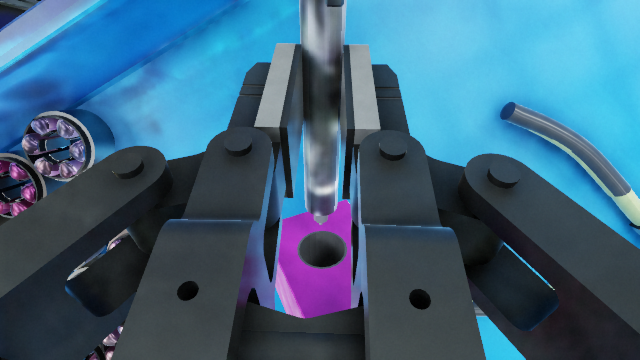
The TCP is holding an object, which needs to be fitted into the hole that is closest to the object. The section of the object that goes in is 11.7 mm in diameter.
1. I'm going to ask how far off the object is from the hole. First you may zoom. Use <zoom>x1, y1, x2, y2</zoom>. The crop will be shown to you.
<zoom>240, 100, 450, 310</zoom>
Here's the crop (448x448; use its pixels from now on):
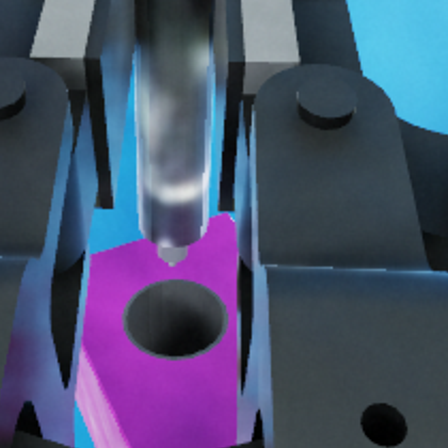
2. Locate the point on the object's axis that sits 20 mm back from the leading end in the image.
(173, 178)
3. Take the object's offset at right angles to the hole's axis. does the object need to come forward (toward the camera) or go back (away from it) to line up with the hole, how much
forward, 7.8 mm
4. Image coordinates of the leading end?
(172, 265)
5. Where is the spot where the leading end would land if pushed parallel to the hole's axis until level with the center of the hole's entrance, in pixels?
(172, 284)
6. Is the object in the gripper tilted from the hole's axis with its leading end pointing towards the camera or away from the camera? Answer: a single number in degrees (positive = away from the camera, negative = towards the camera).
1
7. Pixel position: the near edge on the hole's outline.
(175, 356)
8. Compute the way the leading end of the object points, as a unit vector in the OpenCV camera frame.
[0.00, 0.78, 0.63]
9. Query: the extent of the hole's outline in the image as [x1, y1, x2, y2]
[126, 282, 224, 356]
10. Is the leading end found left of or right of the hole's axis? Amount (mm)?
0.4 mm left
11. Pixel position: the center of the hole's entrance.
(175, 317)
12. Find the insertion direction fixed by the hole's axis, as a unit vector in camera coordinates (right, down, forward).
[0.01, 0.79, 0.61]
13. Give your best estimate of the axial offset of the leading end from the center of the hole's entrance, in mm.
5.0
